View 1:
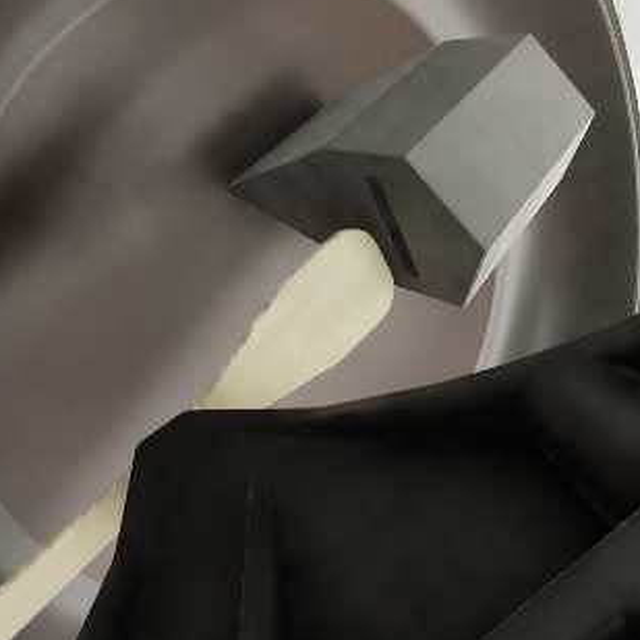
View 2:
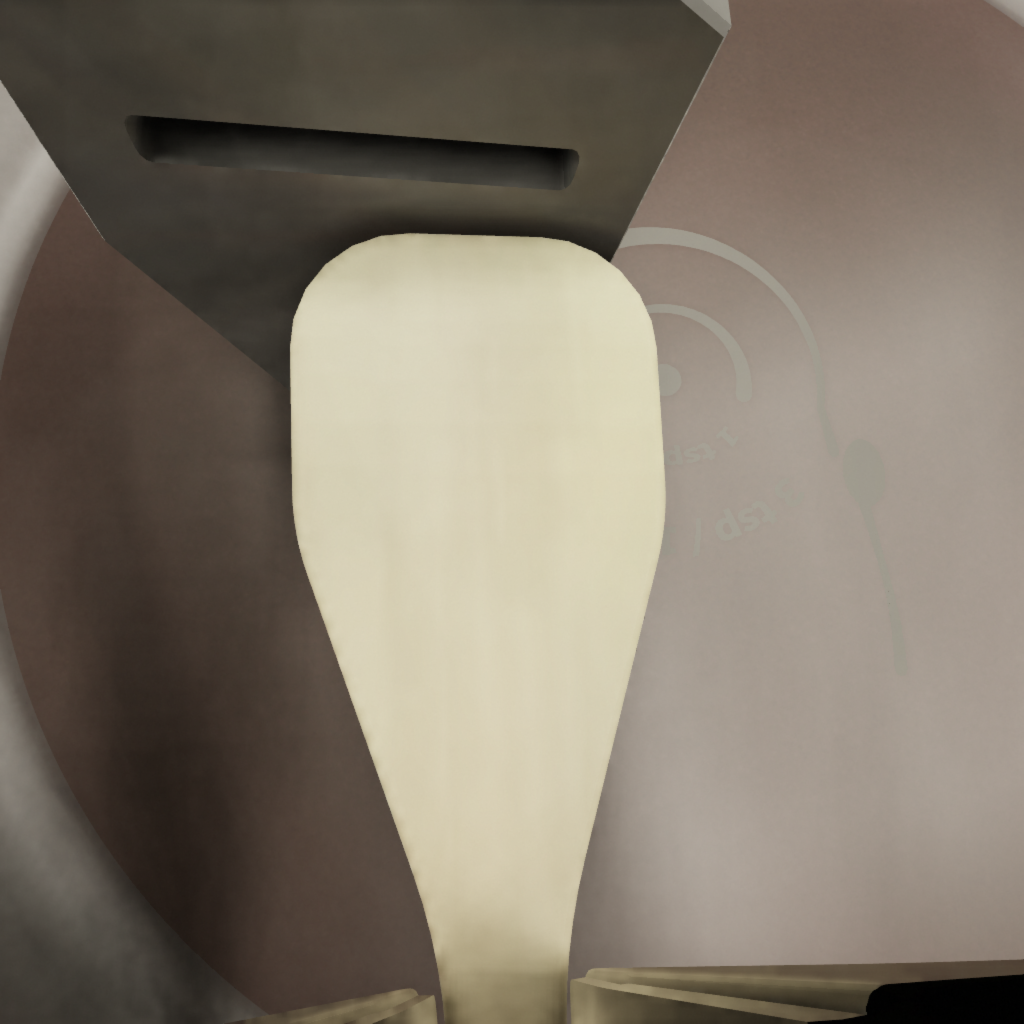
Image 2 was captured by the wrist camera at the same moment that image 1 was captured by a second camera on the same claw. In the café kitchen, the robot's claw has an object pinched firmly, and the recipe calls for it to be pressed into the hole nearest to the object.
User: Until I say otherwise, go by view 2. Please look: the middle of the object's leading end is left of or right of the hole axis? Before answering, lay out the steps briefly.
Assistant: Leading end at (475, 238), hole at (363, 155)
Gap along the axis ≈ 2.2 mm
Pushed straight in, it lands at (474, 214)
Its miss has a component of 109.7 px right
Scale that way ≈ 13.53 px/mm
Offset = 109.7 / 13.53 = 8.1 mm
Final answer: right

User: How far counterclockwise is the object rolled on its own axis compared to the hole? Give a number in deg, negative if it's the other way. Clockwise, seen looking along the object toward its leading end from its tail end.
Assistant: 1

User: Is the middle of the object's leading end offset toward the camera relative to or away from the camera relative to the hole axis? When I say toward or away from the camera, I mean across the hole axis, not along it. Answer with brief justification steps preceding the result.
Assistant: View 2: leading end at (475, 238), hole at (363, 155)
View 1: leading end at (381, 257), hole at (393, 229)
Let g be the gap along the axis, d the offset away from view 2's camera, and s the offset to the right in view 2
s ≈ 8.1 mm
In view 2 it looks 5.0 mm out along the axis: 0.78 g + 0.62 d - 0.06 s = 5.0
In view 1 it looks 2.5 mm across the axis (right is positive): -0.63 d + 0.78 s = 2.5
Solving: g = 2.2 mm, d = 6.1 mm
Final answer: away

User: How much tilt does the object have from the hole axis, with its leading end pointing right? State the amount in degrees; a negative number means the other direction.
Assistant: -1

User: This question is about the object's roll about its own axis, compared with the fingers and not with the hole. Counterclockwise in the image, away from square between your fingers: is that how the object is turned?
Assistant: No

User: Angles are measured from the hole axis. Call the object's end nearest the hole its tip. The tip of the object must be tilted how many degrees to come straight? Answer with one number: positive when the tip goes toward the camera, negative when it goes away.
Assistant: -8°

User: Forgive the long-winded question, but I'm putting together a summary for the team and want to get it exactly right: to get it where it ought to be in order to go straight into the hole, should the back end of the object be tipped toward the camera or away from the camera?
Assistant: Toward

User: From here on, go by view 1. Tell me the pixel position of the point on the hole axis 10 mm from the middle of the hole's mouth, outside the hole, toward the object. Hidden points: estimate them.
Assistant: (366, 258)

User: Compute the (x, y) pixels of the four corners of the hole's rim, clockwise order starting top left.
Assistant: (363, 175), (377, 177), (420, 279), (406, 274)

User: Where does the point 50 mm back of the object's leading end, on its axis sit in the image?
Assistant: (219, 411)

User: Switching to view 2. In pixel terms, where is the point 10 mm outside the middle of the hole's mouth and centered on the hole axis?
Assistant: (362, 285)

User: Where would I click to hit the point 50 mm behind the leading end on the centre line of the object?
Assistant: (501, 904)

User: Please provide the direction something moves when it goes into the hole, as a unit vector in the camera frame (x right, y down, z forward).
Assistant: [-0.04, -0.97, 0.23]

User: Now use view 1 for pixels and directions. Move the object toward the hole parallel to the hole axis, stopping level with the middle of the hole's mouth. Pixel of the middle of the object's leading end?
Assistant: (387, 251)
